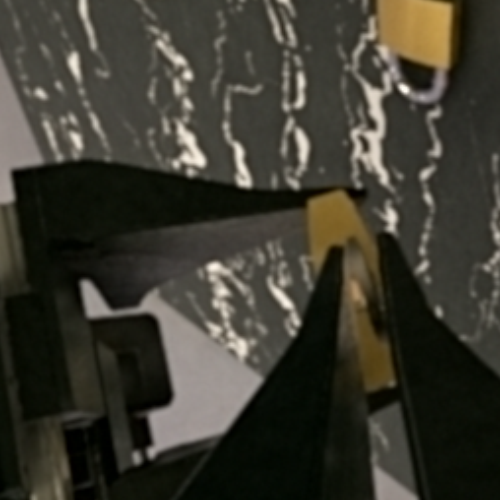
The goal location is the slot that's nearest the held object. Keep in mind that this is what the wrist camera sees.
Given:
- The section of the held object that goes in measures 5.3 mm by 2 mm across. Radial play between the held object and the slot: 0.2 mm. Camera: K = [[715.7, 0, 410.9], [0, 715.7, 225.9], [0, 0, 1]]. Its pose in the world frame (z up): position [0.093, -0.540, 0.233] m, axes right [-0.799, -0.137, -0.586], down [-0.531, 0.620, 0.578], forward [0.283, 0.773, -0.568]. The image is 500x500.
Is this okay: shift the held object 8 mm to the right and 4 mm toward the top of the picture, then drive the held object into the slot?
Not yet. That move goes the wrong way. Tilt the held object's rear end 4° to the left and 2° toward the top of the picture, pivoting on its leading end. Turn it 2° clockwise, as seen from its rear end. Move the held object 8 mm to the left and 4 mm toward the top of the picture. Then guide it straight in.

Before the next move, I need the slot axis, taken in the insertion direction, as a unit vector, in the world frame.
[0.11, 0.86, -0.49]

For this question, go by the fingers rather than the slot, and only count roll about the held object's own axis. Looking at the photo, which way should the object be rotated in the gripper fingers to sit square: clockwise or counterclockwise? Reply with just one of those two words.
clockwise

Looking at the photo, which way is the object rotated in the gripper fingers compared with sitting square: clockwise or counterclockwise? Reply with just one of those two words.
counterclockwise

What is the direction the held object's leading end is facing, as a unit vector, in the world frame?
[0.19, 0.86, -0.47]

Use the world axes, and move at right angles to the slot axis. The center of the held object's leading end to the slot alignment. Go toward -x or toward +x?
+x

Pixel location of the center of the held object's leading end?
(378, 302)

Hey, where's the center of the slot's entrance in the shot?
(352, 287)

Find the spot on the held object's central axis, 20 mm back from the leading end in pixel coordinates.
(373, 296)

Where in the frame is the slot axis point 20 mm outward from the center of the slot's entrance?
(337, 277)

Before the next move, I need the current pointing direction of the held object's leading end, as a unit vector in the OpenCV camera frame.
[0.01, 0.16, 0.99]

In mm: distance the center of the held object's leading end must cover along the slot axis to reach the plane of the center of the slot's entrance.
Unclear from nearly end-on: probably 0 to 17 mm. A side view would help.

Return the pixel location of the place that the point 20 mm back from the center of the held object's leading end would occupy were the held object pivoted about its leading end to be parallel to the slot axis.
(366, 292)

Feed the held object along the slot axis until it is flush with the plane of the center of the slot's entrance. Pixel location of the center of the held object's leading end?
(384, 306)

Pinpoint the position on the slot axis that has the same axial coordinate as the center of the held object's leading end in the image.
(345, 282)

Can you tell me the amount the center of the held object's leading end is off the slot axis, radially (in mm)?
9 mm
